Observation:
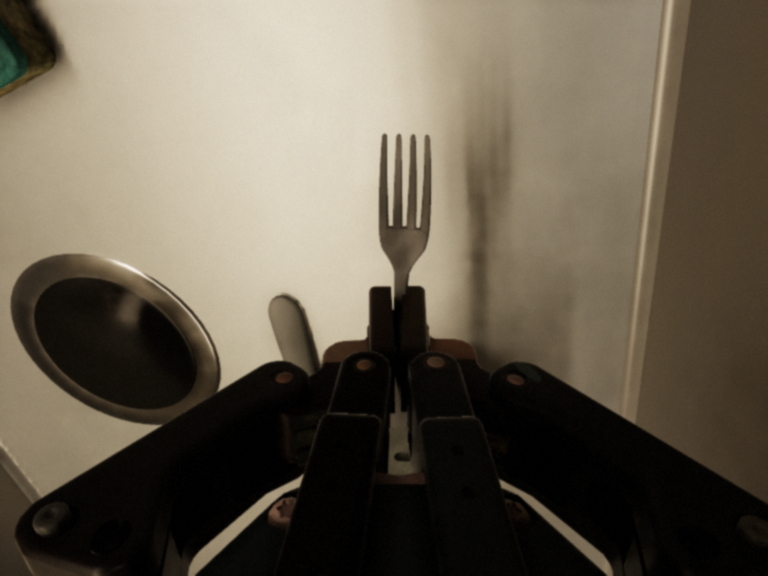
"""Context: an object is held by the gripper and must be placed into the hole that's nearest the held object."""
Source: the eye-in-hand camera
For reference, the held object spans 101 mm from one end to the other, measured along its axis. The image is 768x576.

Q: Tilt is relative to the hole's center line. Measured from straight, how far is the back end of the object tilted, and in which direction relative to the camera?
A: 2°, away from the camera
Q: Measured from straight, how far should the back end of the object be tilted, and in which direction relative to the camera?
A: 2°, toward the camera
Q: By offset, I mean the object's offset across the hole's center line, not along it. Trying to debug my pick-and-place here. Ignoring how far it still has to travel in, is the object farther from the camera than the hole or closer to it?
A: Farther
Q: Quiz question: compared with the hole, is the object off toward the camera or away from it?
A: Away from it
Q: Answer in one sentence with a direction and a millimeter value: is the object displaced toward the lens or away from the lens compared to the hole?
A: It is displaced 2.9 mm away from the lens.
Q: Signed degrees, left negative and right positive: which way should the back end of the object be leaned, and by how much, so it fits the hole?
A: -10°
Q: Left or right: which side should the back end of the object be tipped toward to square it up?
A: Left
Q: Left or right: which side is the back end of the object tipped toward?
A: Right
